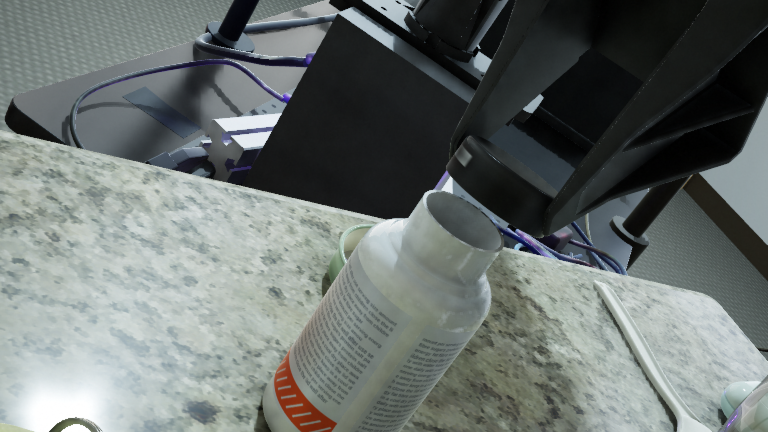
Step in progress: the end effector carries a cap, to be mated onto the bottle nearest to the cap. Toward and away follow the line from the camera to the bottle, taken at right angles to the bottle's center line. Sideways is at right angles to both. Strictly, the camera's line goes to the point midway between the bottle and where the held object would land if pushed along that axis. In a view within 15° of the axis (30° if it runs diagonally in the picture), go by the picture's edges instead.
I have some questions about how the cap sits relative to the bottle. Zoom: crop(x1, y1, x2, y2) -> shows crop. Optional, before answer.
crop(400, 80, 620, 300)
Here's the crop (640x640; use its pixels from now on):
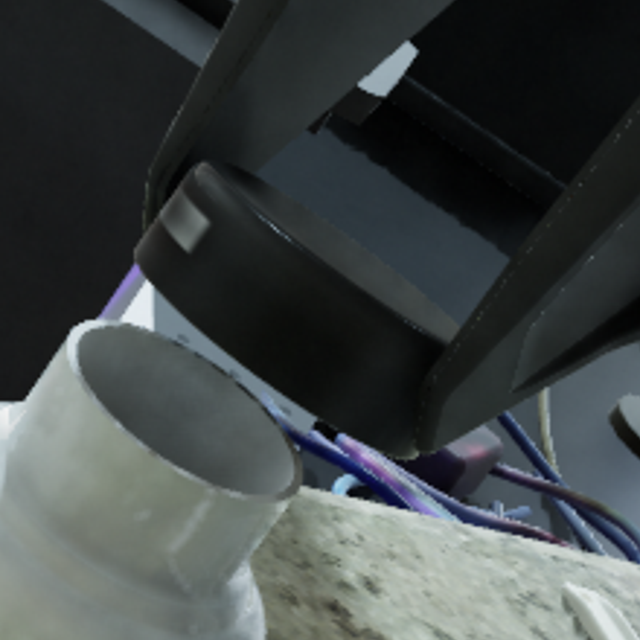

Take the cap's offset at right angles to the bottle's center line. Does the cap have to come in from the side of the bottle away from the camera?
Yes

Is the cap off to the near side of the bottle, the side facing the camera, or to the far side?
far

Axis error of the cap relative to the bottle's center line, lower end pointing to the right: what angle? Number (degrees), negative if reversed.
-1.3

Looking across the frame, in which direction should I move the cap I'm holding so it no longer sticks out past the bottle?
To the left.

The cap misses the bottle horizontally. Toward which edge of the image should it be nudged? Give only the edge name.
left

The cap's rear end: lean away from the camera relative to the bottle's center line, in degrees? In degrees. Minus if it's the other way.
13.0

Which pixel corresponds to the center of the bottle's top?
(186, 408)

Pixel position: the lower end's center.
(273, 355)

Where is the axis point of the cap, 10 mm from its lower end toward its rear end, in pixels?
(324, 285)

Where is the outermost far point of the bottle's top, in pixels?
(218, 365)

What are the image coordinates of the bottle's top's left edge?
(71, 328)

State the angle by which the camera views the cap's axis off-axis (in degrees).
81.2°

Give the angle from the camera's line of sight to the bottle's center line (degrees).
66.3°

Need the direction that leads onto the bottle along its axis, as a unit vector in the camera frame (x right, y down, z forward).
[-0.49, 0.75, 0.44]

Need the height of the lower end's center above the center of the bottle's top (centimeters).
0.80 cm

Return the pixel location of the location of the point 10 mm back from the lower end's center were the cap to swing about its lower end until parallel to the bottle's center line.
(320, 288)

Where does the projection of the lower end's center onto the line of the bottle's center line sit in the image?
(223, 355)

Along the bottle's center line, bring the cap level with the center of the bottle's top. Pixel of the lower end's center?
(236, 406)

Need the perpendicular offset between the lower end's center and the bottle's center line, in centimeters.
1.00 cm
